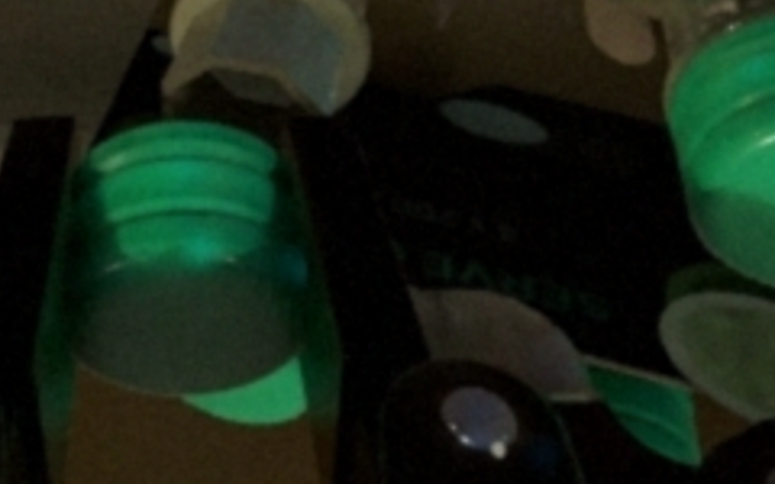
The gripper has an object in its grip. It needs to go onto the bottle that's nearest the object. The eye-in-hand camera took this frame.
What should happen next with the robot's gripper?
Swing the object's rear end 15.9 degrees to the left, pivoting on its leading end. Move the object 4 mm to the right and 3 mm toward the viewer. Then guide it straight on.

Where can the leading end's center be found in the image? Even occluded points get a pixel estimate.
(182, 199)

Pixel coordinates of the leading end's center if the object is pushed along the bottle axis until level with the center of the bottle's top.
(206, 132)
